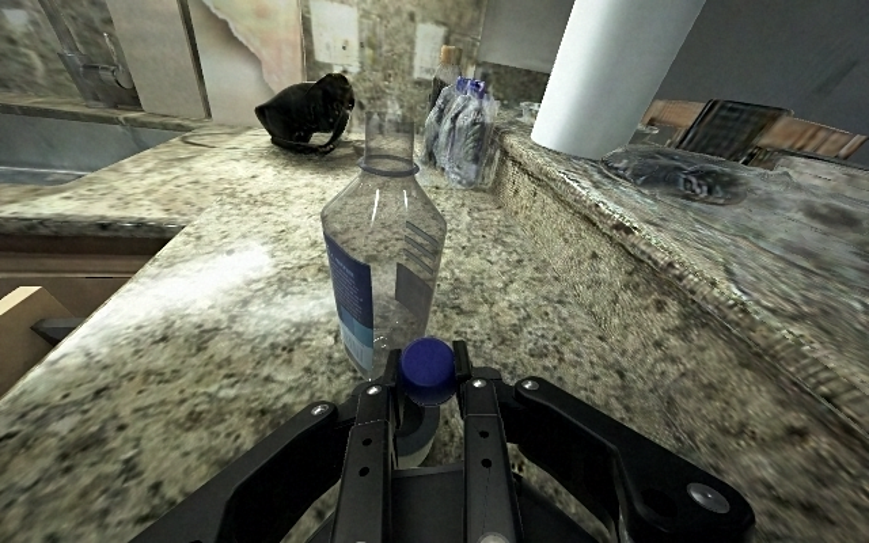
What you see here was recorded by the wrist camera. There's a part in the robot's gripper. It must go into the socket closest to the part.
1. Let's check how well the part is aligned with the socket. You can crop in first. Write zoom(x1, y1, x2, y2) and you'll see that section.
zoom(360, 300, 550, 490)
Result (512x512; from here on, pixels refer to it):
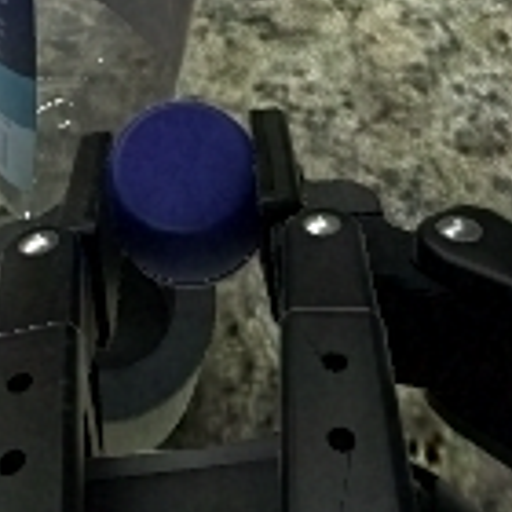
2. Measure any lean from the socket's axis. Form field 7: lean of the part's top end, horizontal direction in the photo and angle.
Left, 9°
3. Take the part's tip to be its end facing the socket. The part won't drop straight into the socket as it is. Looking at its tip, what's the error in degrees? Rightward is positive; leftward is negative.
+9°
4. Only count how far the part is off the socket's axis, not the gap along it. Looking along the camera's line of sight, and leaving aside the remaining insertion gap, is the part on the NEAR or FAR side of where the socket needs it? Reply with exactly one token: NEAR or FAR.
FAR
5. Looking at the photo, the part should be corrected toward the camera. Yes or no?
Yes
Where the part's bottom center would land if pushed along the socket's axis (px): (171, 293)
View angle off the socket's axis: 24°
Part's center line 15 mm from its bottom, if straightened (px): (202, 171)
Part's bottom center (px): (191, 212)
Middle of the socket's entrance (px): (107, 293)
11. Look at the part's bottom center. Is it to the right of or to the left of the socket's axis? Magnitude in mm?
14.8 mm right
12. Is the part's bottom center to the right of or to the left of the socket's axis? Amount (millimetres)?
14.8 mm right
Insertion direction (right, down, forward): [-0.14, 0.77, 0.62]
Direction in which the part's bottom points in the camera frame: [0.03, 0.71, 0.71]
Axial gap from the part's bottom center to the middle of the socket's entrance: 36.4 mm
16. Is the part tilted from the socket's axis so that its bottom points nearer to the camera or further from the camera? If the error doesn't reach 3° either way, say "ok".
Further
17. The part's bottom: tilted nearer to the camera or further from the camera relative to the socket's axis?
Further
